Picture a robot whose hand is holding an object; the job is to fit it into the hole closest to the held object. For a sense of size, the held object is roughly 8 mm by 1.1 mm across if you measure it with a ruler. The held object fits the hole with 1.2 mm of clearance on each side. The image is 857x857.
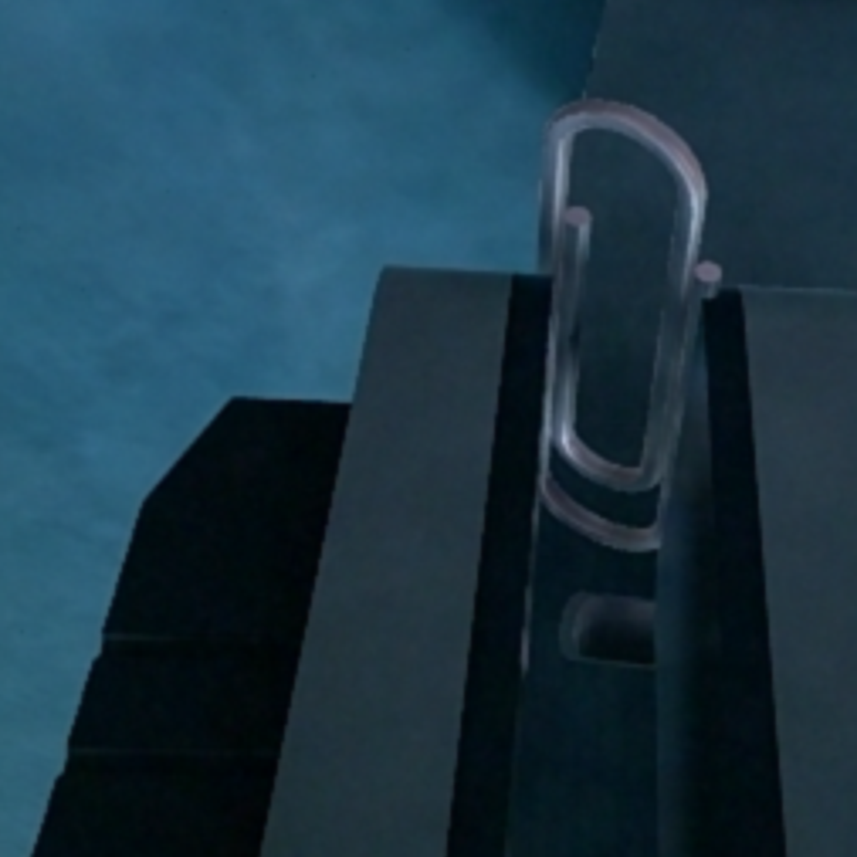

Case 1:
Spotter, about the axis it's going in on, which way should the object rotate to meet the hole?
Counterclockwise
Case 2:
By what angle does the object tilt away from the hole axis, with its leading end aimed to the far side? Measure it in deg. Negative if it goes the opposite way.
-1
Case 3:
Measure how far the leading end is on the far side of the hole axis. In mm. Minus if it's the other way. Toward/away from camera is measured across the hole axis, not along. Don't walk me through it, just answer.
-0.3
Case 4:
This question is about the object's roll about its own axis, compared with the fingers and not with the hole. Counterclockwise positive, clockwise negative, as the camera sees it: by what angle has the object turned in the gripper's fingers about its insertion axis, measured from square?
-27°
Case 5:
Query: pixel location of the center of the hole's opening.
(673, 636)
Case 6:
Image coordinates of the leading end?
(597, 535)
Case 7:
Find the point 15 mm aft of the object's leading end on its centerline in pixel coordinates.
(617, 341)
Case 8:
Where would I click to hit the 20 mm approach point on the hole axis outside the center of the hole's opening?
(712, 414)
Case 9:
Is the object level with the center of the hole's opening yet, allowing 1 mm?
No
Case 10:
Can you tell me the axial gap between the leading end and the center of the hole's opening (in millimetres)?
9.6
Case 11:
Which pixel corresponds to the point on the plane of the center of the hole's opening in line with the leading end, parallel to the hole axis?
(587, 632)
